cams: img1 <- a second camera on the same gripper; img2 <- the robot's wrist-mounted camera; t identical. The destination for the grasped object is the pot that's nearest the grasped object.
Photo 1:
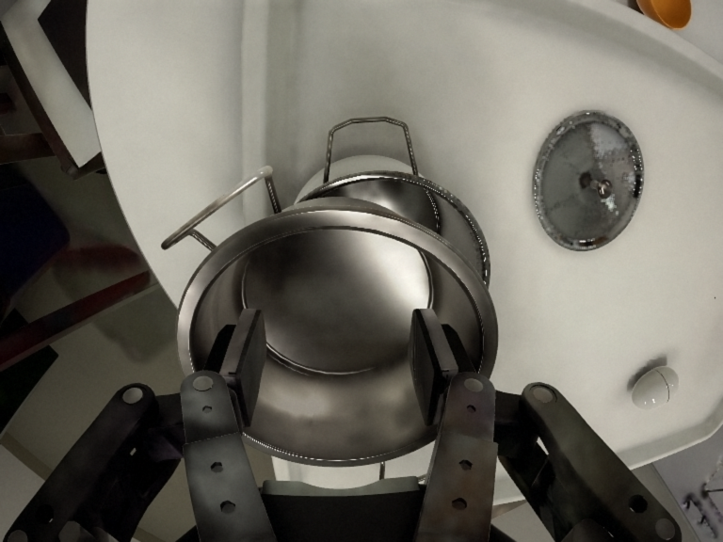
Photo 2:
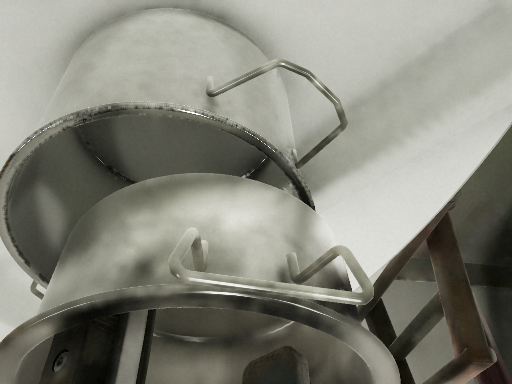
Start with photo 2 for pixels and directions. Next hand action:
Shift the grasped object 15 mm to the left and 8 mm nearer to the camera. Then slide it straight in.

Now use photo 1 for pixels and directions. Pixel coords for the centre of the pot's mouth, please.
(378, 289)

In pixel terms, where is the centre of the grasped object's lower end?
(337, 298)

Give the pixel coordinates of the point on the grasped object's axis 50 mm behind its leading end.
(336, 383)

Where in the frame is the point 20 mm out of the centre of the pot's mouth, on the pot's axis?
(384, 316)

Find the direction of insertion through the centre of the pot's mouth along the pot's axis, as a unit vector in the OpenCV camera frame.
[-0.06, -0.44, 0.90]

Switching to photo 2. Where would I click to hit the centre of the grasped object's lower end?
(206, 268)

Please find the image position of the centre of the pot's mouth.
(160, 239)

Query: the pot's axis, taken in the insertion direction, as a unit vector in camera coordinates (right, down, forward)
[-0.03, -0.67, 0.74]

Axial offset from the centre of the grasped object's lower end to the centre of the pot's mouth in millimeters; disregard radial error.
3 mm

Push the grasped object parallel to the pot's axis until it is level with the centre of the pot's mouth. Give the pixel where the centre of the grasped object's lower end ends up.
(207, 261)

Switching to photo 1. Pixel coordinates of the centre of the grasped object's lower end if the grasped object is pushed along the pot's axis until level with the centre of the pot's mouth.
(337, 295)
